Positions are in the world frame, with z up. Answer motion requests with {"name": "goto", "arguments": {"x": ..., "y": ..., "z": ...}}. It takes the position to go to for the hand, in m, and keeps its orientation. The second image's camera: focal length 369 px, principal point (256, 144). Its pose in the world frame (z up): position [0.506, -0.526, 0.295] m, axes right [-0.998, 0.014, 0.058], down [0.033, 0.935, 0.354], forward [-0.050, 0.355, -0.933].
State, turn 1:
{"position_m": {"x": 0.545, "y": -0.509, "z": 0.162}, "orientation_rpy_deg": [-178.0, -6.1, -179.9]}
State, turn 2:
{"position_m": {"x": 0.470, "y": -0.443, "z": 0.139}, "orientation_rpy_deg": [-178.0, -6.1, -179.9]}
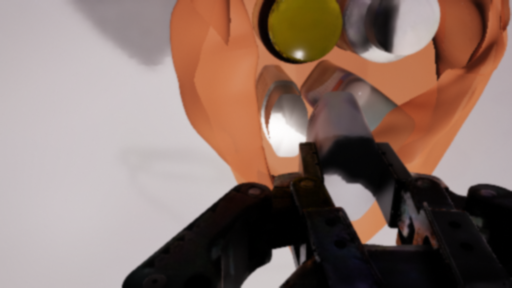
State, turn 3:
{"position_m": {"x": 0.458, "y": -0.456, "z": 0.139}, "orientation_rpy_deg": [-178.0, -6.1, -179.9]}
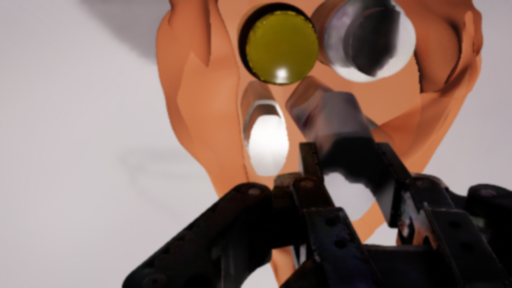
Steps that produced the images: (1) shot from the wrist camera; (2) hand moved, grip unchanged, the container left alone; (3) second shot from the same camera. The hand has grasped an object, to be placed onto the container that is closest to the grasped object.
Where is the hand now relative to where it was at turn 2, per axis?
{"x": -0.012, "y": -0.013, "z": 0.000}
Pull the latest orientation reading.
[-178.0, -6.1, -179.9]
